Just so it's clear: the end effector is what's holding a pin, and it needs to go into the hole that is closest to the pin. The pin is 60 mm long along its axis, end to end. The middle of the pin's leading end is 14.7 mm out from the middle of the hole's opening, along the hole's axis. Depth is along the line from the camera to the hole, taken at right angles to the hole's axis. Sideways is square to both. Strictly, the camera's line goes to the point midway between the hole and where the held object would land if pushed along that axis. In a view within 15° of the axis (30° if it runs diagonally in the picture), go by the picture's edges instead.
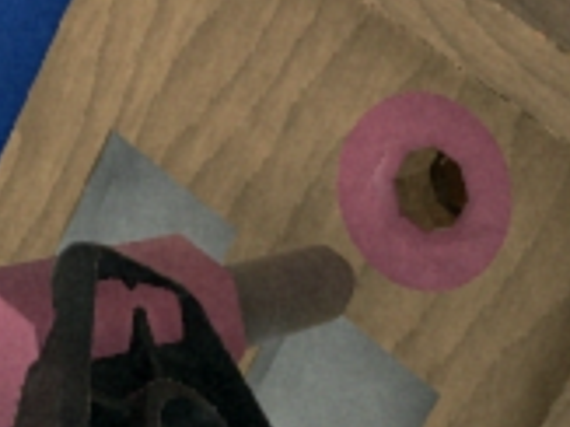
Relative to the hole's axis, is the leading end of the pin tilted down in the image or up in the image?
Down
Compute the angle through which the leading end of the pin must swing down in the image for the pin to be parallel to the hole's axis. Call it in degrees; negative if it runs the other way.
-2
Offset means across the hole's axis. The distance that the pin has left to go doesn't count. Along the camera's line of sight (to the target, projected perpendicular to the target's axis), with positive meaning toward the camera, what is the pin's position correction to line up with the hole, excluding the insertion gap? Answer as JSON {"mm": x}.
{"mm": 4.6}
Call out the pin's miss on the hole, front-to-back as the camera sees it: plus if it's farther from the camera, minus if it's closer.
+4.6 mm
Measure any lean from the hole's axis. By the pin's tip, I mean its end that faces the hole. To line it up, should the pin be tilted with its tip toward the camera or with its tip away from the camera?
Tilt it 6° with its tip toward the camera.
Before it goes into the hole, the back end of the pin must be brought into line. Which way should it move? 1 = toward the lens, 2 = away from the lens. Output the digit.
2
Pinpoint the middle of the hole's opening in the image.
(422, 191)
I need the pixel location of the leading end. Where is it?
(334, 279)
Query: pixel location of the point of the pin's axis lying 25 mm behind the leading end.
(209, 314)
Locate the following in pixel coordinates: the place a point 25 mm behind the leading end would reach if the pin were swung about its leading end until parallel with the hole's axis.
(188, 332)
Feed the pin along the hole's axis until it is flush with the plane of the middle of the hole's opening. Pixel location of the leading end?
(404, 253)
